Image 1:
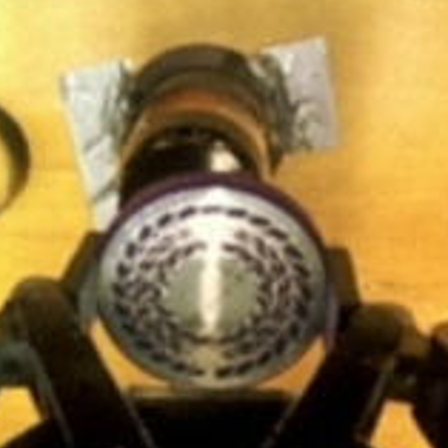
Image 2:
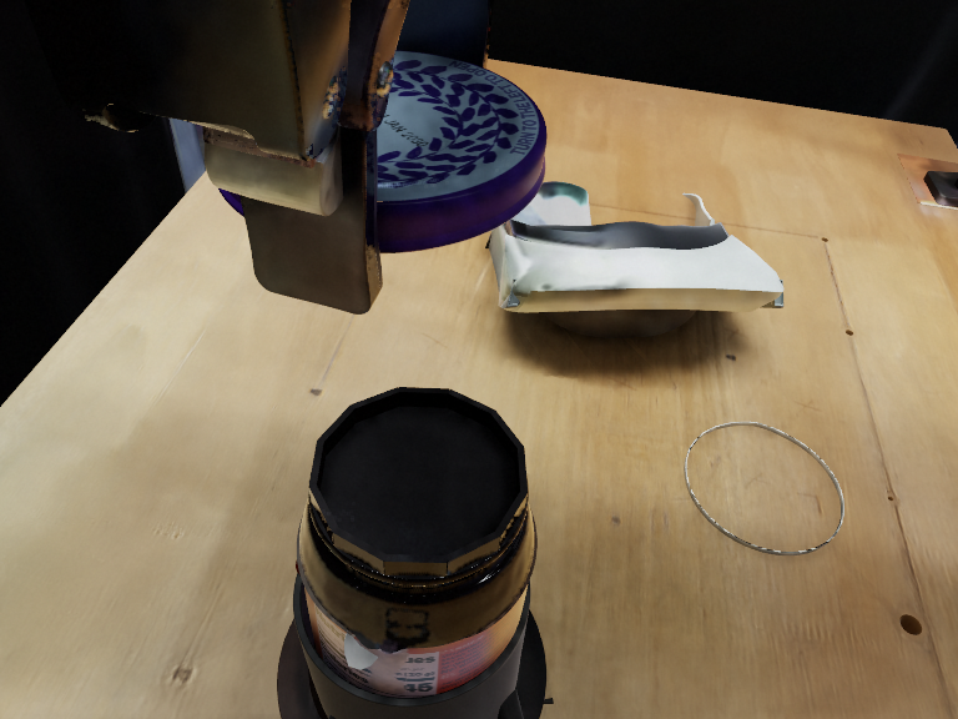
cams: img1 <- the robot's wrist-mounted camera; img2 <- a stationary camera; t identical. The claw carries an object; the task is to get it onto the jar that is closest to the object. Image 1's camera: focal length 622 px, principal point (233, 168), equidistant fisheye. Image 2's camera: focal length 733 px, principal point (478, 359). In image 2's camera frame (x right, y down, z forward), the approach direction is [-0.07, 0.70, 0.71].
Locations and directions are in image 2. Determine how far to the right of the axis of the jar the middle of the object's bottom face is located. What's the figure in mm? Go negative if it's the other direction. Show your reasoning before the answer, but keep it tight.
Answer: Leading end at (383, 157), jar at (420, 465)
Gap along the axis ≈ 84.6 mm
Pushed straight on, it lands at (388, 423)
Its miss has a component of 31.6 px to the left
Scale that way ≈ 3.6 px/mm
Offset = 31.6 / 3.6 = 8.8 mm
Answer: -8.8
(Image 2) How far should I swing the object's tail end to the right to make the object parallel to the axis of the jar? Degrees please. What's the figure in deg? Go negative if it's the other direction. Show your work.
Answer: Leading end at (383, 157)
10 mm back along its center line: (381, 111)
If it were straight, that would be at (382, 111)
The difference has a component of 1.3 px to the left
At about 5.18 px/mm, that's 1.3 / 5.18 = 0.3 mm
Its tail end leans asin(0.3 / 10) = 2° that way, so its leading end points to the right
Answer: +2
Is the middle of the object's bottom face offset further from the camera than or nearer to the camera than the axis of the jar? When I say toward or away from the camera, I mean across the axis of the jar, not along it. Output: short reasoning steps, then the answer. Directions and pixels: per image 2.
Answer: Image 2: leading end at (383, 157), jar at (420, 465)
Image 1: leading end at (212, 282), jar at (188, 210)
Let g be the gap along the axis, d the offset away from image 2's camera, and s the offset to the right in image 2
s ≈ -8.8 mm
In image 2 it looks 62.0 mm out along the axis: 0.6 g + 0.8 d + 0.03 s = 62.0
In image 1 it looks 9.9 mm across the axis (right is positive): 0.91 d + 0.41 s = 9.9
Solving: g = 84.0 mm, d = 14.8 mm
Answer: Further
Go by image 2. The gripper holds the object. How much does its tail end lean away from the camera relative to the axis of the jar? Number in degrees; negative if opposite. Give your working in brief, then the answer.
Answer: If it were straight, the object would be seen about 60° from end-on
It's seen about 61° from end-on
Its tail end leans 61 - 60 = 1° further from the camera, so its leading end points nearer to the camera
Answer: +1
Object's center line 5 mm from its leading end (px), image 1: (212, 290)
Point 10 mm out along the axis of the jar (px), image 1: (186, 219)
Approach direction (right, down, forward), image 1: [-0.01, -0.31, 0.95]
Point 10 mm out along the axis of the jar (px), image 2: (420, 442)
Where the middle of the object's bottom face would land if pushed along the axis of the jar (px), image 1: (217, 182)
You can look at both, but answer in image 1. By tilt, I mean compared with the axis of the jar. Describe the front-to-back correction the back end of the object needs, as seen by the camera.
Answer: Leaning away from the camera
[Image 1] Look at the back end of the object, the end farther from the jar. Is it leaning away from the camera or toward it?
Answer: Toward it
